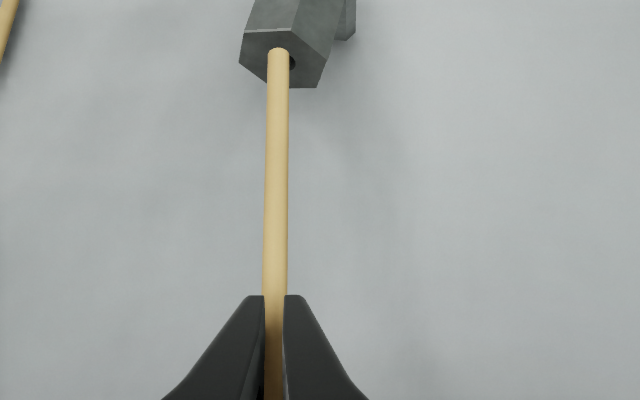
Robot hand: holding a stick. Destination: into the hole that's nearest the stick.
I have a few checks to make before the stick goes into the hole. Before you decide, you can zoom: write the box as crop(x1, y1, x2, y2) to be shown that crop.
crop(140, 0, 380, 240)
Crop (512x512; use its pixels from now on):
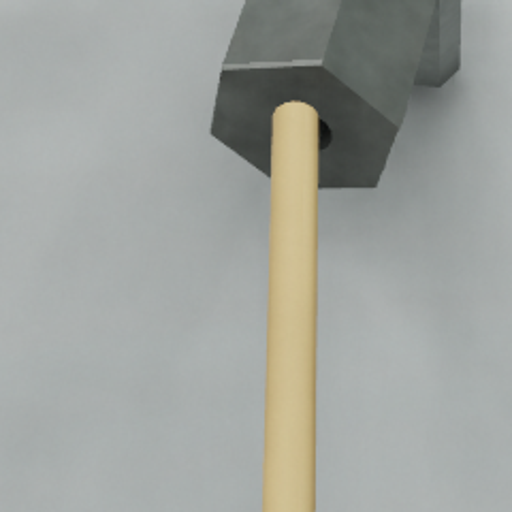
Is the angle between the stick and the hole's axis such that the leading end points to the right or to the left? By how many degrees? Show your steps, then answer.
Leading end at [295, 114]
30 mm back along its center line: [291, 364]
If it were straight, that would be at [217, 357]
The difference has a component of 72.0 px to the right
At about 10.72 px/mm, that's 72.0 / 10.72 = 6.7 mm
Its tail end leans asin(6.7 / 30) = 13° that way, so its leading end points to the left
Answer: 13° left
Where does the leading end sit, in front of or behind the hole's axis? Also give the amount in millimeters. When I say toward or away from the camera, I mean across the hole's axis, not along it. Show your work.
Leading end at [295, 114], hole at [302, 131]
Gap along the axis ≈ 5.1 mm
Pushed straight in, it lands at [307, 77]
Its miss has a component of 52.2 px toward the viewer
Scale that way ≈ 5.92 px/mm
Offset = 52.2 / 5.92 = 8.8 mm
Answer: 8.8 mm in front
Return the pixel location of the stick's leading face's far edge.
[291, 129]
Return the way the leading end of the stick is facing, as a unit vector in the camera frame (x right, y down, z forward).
[-0.02, -0.88, 0.47]
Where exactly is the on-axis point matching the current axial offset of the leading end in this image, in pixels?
[290, 167]
